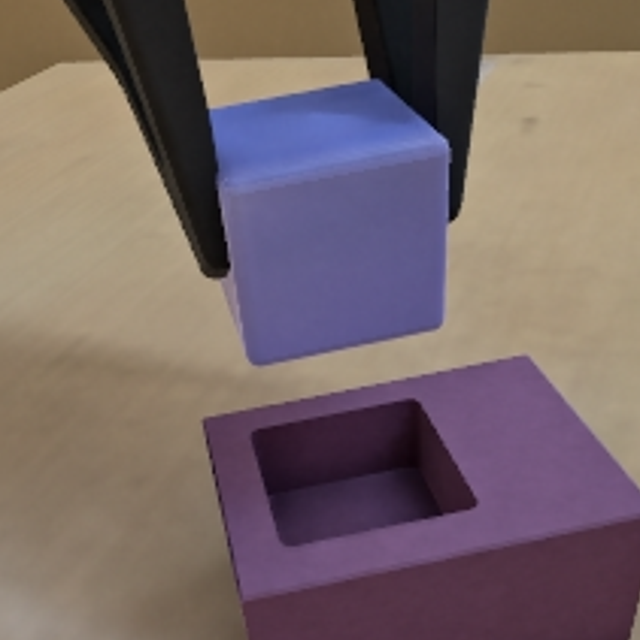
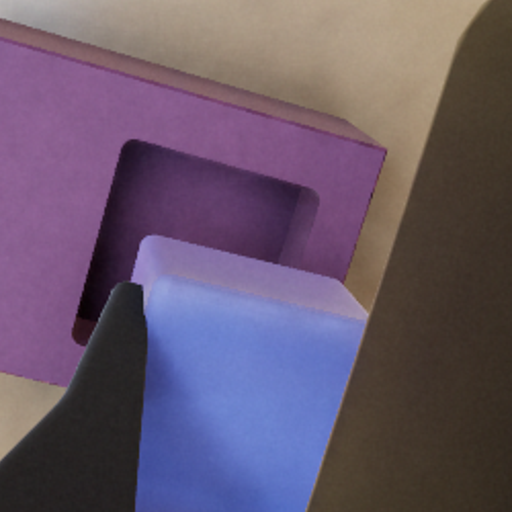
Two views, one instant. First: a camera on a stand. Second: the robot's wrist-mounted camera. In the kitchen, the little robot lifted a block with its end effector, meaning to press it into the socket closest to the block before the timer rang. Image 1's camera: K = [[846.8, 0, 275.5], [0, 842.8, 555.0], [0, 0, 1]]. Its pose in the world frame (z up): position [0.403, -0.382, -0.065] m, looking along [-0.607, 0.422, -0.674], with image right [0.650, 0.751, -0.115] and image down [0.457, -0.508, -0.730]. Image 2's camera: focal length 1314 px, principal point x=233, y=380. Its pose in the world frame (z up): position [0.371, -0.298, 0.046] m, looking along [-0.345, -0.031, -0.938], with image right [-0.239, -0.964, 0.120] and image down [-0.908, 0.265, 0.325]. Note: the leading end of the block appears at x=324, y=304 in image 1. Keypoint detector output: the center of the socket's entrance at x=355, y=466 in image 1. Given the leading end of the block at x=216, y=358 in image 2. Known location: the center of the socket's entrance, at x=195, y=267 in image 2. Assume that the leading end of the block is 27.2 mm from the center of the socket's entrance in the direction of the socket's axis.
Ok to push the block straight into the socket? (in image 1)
No. Shift the block 3.1 mm to the right and 5.2 mm nearer to the camera. Then slide it straight in.

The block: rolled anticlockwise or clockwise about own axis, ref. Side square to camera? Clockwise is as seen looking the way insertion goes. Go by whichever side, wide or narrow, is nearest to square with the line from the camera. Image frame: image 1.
Anticlockwise
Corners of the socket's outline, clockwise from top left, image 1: x=248, y=430, x=417, y=397, x=481, y=507, x=281, y=549
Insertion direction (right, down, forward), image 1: [0.12, 0.73, 0.67]
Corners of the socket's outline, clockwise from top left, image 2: x=124, y=135, x=323, y=191, x=260, y=389, x=68, y=342
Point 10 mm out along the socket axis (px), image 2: x=201, y=284
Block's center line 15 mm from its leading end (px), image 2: x=229, y=392
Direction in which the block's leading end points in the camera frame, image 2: [-0.13, -0.30, 0.94]
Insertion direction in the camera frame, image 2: [-0.12, -0.33, 0.94]
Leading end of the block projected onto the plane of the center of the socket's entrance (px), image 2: x=197, y=305
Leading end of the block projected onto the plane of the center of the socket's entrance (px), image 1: x=336, y=449
